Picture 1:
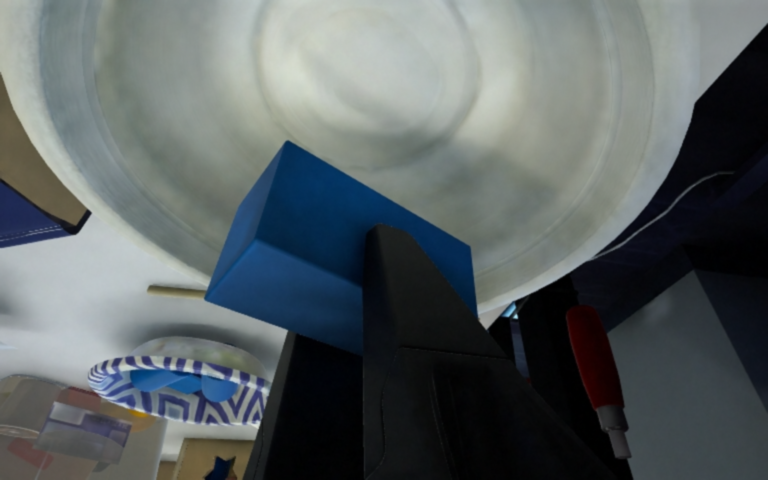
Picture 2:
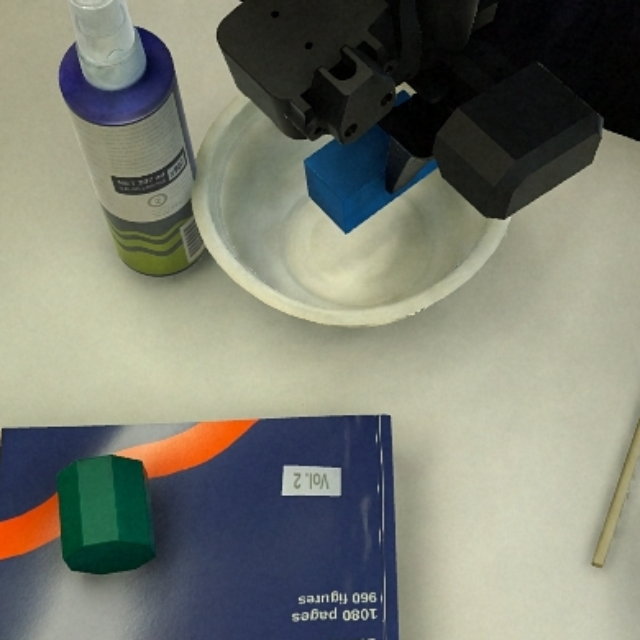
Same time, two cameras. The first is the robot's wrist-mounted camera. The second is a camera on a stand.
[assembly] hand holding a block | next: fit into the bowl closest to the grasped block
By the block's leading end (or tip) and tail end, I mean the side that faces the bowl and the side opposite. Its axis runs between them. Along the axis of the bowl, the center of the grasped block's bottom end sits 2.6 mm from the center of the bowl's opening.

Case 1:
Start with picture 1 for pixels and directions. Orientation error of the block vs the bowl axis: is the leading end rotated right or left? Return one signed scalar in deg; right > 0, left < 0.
+1

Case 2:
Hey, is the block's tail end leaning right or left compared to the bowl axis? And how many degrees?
left, 1°

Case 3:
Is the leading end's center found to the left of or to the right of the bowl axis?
right

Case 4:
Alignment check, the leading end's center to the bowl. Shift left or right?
left

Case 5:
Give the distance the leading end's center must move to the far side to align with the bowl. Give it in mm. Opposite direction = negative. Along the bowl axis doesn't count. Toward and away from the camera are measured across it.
-11.0

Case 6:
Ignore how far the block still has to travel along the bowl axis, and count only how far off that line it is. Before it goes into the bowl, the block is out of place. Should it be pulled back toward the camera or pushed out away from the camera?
Pulled back
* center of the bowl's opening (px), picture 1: [352, 191]
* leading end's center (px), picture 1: [359, 226]
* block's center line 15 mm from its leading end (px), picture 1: [354, 270]
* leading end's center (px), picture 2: [375, 180]
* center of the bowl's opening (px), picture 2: [352, 181]
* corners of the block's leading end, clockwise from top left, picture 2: [307, 196], [404, 126], [443, 164], [346, 235]
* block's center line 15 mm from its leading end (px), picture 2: [374, 162]
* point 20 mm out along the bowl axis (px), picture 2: [350, 156]
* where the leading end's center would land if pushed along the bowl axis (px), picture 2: [375, 183]
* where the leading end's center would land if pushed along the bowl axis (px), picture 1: [359, 219]

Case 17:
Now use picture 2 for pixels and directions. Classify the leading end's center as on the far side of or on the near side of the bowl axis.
near side

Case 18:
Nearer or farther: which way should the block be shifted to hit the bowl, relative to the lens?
Farther
